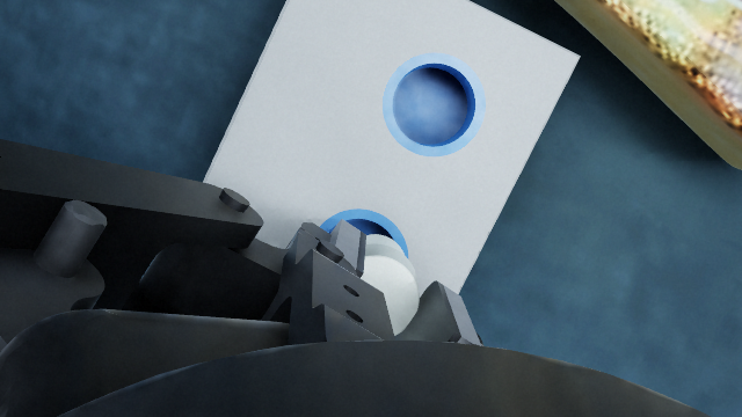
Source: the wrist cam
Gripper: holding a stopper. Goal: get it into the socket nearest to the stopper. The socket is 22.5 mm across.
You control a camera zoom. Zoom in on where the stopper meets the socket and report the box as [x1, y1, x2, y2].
[270, 170, 450, 350]
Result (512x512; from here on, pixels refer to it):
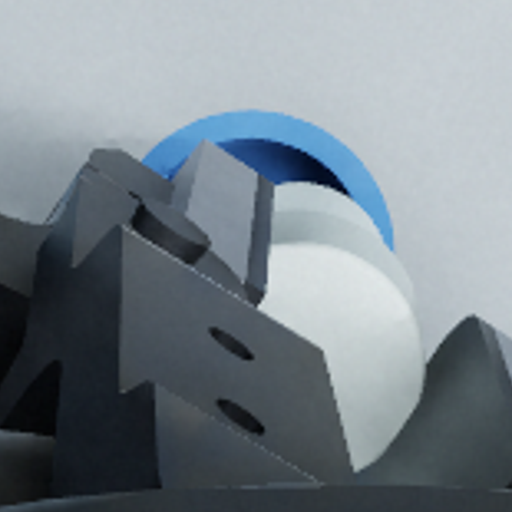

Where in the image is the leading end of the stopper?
[298, 266]

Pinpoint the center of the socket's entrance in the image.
[251, 252]

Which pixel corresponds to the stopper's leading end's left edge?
[209, 266]

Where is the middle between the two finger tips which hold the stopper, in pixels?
[299, 372]

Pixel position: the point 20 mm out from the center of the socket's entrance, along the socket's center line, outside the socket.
[245, 294]

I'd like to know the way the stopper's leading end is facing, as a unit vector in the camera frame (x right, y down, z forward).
[0.01, -0.20, 0.98]

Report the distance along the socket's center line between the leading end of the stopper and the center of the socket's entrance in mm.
Hard to tell from nearly end-on: roughly 0 to 19 mm. A look from the side would help.

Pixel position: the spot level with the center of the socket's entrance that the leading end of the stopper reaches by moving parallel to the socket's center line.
[298, 247]

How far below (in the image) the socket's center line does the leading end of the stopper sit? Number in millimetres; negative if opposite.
-0.5

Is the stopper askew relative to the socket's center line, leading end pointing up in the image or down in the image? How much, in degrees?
Up, 4°

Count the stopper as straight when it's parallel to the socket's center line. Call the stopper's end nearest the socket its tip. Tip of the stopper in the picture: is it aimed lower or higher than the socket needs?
higher

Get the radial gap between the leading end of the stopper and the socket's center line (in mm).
4.7 mm
